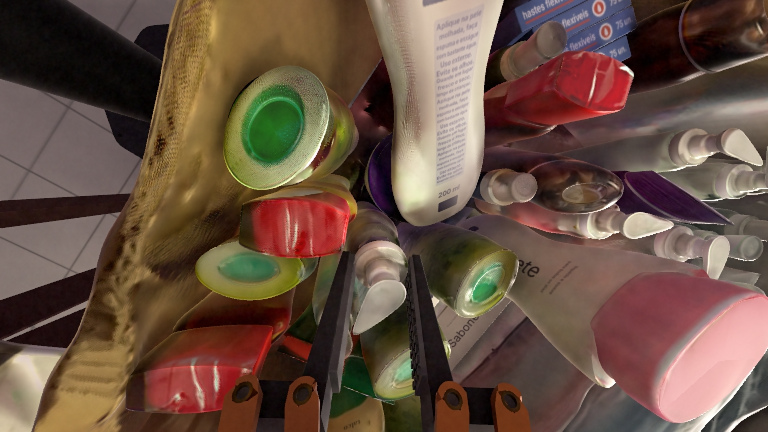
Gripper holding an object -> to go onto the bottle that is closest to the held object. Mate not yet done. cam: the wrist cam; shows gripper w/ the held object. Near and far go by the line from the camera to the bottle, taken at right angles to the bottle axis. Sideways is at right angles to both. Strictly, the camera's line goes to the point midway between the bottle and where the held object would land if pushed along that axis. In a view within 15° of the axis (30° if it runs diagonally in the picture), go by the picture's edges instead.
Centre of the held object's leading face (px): (379, 261)
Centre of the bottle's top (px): (377, 256)
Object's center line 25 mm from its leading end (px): (382, 293)
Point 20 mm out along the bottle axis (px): (382, 267)
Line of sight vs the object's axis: 38°
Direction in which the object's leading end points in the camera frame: [-0.07, -0.45, 0.89]
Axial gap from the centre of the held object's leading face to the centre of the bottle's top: 12 mm
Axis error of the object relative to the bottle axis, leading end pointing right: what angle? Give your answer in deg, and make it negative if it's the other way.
+10
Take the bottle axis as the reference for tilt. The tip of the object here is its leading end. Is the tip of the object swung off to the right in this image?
Yes.
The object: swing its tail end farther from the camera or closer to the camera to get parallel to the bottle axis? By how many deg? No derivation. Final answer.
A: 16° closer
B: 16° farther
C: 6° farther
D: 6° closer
A
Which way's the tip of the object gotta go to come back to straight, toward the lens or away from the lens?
Away
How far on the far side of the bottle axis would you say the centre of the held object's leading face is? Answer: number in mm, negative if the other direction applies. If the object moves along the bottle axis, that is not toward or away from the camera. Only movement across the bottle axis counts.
-1
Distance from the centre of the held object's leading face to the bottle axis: 1 mm
